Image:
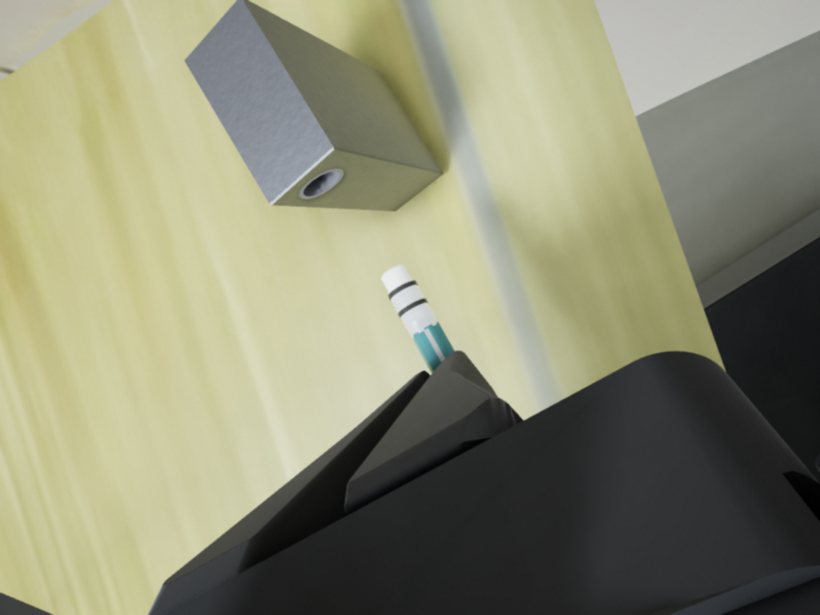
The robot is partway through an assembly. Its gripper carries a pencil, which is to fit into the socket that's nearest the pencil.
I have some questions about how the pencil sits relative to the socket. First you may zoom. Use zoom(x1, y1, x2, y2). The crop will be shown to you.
zoom(250, 120, 510, 380)
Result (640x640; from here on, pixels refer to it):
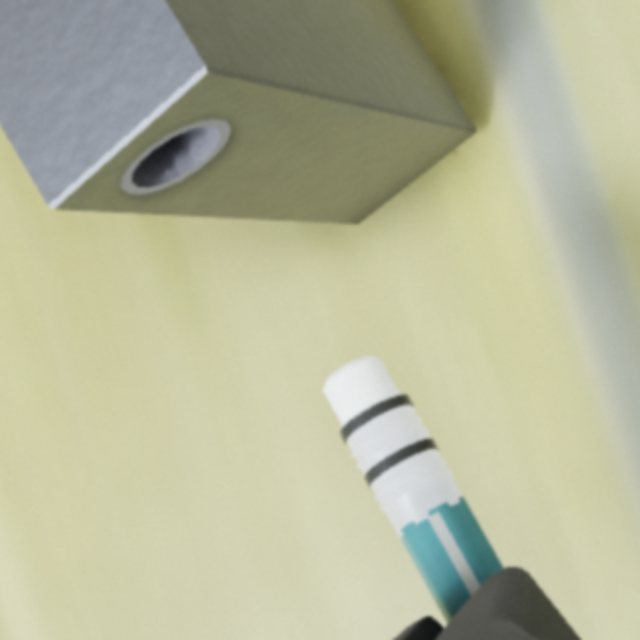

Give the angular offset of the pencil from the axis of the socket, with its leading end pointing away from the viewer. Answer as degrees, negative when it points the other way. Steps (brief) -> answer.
If it were straight, the pencil would be seen about 80° from end-on
It's seen about 75° from end-on
Its rear end leans 80 - 75 = 5° toward the viewer, so its leading end points away from the viewer
Answer: 5

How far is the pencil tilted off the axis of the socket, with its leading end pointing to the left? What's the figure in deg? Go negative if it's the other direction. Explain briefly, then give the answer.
Leading end at (349, 370)
20 mm back along its center line: (445, 542)
If it were straight, that would be at (452, 539)
The difference has a component of 7.8 px to the left
At about 10.09 px/mm, that's 7.8 / 10.09 = 0.8 mm
Its rear end leans asin(0.8 / 20) = 2° that way, so its leading end points to the right
Answer: -2

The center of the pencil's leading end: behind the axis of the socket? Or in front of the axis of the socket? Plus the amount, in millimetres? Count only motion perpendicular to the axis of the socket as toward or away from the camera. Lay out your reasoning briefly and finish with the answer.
Leading end at (349, 370), socket at (176, 157)
Gap along the axis ≈ 27.0 mm
Pushed straight in, it lands at (214, 150)
Its miss has a component of 13.3 px away from the viewer
Scale that way ≈ 3.55 px/mm
Offset = 13.3 / 3.55 = 3.7 mm
Answer: 3.7 mm behind
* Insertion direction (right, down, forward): [-0.52, -0.85, 0.11]
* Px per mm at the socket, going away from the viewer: 3.6
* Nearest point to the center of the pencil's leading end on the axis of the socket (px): (314, 384)
